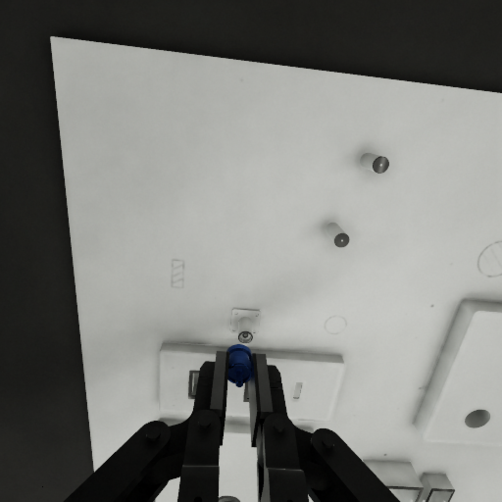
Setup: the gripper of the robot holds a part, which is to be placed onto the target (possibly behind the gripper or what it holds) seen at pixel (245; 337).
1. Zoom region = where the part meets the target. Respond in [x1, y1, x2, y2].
[180, 310, 280, 410]
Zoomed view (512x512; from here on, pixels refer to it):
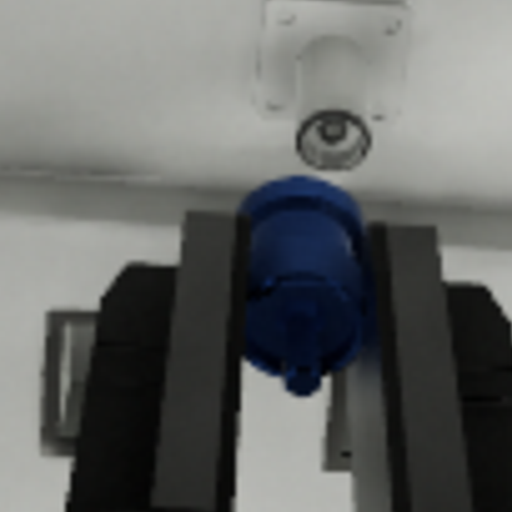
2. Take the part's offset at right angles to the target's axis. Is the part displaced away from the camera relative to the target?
Yes
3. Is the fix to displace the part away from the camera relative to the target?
No
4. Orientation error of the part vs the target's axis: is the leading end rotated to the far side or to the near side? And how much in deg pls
far side, 1°
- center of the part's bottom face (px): (298, 228)
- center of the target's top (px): (333, 143)
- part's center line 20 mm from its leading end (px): (299, 366)
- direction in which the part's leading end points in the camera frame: [-0.04, -0.36, 0.93]
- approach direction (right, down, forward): [-0.02, -0.37, 0.93]
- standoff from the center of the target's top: 10.4 mm
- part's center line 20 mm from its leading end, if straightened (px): (296, 368)
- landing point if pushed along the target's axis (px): (299, 167)
